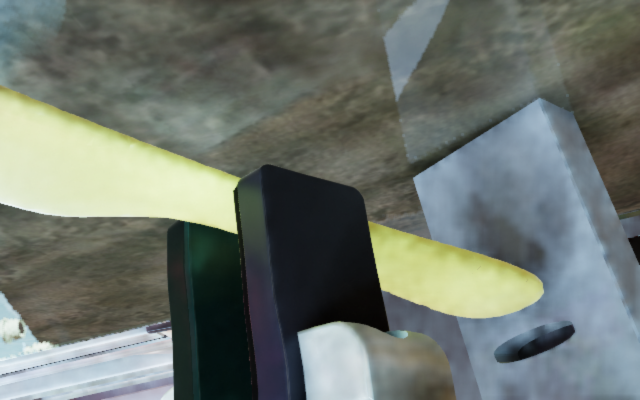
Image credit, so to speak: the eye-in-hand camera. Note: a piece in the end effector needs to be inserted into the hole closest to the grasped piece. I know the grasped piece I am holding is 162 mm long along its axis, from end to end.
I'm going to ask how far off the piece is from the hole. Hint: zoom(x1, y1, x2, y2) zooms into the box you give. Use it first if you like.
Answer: zoom(290, 50, 640, 400)
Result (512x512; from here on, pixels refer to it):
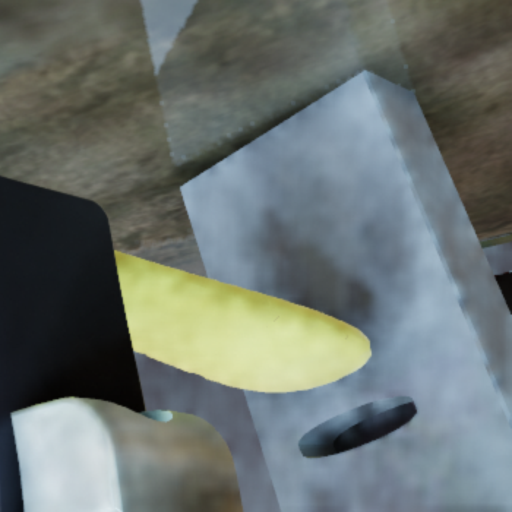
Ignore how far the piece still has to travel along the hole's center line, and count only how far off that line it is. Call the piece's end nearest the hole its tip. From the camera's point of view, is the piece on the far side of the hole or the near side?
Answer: The near side
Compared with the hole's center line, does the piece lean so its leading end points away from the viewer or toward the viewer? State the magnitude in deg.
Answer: 2 degrees toward
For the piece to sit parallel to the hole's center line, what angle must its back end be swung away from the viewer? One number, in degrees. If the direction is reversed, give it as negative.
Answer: -2
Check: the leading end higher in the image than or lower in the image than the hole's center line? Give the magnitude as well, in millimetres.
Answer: 9 mm higher
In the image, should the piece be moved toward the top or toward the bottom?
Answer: Bottom
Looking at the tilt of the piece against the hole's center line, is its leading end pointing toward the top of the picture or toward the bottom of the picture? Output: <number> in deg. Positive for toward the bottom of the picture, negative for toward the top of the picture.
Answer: 7
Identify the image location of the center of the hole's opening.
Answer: [355, 428]
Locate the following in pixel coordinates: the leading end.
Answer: [339, 372]
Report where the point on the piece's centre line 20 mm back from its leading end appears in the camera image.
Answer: [267, 350]
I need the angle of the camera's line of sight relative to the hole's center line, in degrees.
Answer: 30
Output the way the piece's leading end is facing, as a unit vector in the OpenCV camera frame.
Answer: [0.72, 0.26, 0.64]
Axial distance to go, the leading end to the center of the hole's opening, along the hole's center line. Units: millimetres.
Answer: 9 mm
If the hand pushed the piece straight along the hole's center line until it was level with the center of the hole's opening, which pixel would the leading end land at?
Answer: [368, 375]
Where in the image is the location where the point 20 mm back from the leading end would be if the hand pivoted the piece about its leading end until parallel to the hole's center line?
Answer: [269, 366]
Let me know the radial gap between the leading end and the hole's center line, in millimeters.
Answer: 9
